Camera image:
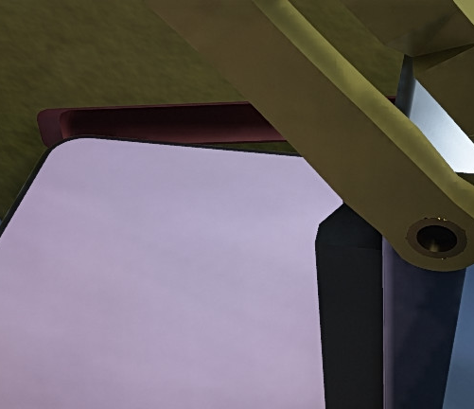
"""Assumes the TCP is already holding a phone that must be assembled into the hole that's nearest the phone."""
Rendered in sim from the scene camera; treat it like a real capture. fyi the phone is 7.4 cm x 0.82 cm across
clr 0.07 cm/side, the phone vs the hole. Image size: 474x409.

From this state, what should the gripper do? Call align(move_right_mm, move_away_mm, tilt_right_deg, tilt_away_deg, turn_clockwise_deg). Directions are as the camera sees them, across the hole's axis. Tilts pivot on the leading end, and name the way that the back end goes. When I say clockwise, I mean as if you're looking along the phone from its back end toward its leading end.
align(1.6, -4.5, 9, 3, -3)
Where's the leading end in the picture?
[227, 159]
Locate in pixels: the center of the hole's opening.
[239, 122]
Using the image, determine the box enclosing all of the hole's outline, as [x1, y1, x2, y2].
[61, 98, 424, 146]
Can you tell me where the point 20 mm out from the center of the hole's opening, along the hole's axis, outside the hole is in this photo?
[231, 185]
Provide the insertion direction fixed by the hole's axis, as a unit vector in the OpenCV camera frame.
[0.09, -0.66, 0.75]
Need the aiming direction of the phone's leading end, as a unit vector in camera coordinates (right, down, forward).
[0.23, -0.59, 0.78]
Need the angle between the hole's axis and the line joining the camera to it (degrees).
37.9°
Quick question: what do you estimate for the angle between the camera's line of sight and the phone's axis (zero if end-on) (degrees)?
37.0°
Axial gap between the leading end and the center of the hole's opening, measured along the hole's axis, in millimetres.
7 mm
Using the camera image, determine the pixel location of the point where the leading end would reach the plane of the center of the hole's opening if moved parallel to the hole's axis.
[229, 138]
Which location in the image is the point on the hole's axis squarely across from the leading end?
[237, 142]
